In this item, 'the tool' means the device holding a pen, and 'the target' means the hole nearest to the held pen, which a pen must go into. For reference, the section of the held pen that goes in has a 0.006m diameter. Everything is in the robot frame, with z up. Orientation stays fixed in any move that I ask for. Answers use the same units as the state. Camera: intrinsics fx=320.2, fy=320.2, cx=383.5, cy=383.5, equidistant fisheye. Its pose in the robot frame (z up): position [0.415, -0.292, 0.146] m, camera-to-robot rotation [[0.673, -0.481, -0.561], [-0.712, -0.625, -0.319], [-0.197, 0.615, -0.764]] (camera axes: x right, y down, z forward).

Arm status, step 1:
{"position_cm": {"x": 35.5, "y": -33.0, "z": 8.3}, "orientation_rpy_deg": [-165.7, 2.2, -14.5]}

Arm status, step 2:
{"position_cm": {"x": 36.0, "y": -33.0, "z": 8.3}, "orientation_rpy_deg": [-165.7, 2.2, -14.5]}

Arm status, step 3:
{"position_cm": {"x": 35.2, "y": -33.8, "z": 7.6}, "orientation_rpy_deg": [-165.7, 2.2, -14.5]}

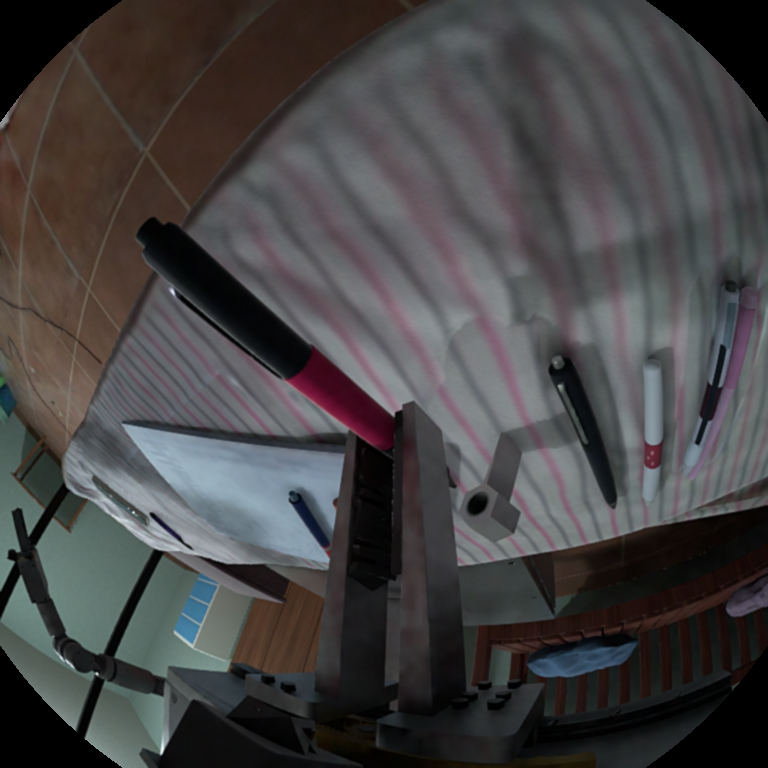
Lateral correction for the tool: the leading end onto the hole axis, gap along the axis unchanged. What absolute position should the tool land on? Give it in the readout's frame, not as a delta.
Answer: {"x": 35.2, "y": -33.8, "z": 7.6}

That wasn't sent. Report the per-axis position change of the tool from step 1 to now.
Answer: {"x": -0.3, "y": -0.8, "z": -0.7}

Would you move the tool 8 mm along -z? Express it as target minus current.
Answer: {"x": 0.0, "y": 0.0, "z": -0.8}

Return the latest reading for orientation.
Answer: [-165.7, 2.2, -14.5]
